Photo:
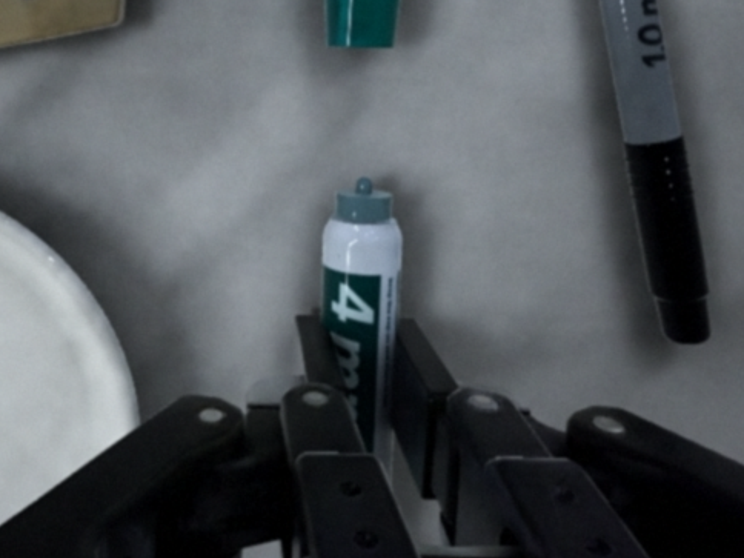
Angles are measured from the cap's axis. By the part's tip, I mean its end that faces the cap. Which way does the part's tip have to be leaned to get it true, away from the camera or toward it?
Toward

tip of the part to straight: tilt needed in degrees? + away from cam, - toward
-3°

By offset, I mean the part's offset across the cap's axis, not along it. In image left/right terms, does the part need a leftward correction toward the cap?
Yes
